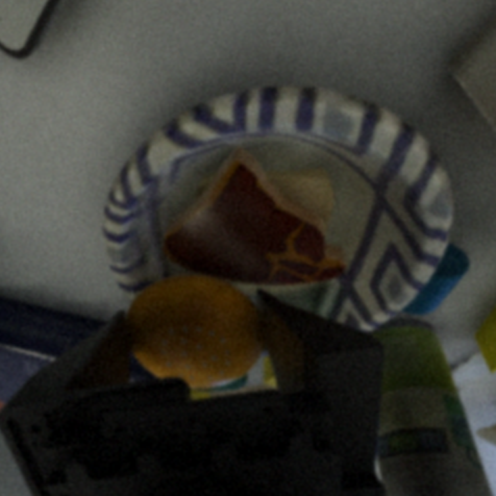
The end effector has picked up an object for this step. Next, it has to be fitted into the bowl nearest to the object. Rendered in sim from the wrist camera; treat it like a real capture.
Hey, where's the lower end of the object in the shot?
(194, 329)

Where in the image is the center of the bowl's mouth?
(257, 277)

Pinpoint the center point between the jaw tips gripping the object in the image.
(193, 309)

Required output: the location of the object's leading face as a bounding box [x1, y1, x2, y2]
[130, 273, 261, 374]

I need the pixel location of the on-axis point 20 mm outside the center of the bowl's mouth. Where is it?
(256, 309)

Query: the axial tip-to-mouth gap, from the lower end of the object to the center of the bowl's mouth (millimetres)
12.2

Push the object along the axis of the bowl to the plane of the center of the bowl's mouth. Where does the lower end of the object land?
(197, 312)

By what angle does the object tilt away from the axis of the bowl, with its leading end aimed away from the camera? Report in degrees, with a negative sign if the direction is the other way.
+15

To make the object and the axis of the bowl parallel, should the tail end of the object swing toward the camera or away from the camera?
Away

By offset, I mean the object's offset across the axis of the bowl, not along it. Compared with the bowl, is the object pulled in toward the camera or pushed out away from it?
Pushed out

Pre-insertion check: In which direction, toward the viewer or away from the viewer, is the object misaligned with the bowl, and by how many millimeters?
Away from the viewer, 32.1 mm

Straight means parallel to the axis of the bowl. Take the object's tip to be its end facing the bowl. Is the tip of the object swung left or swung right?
It's swung left.

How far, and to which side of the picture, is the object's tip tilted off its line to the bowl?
2° to the left
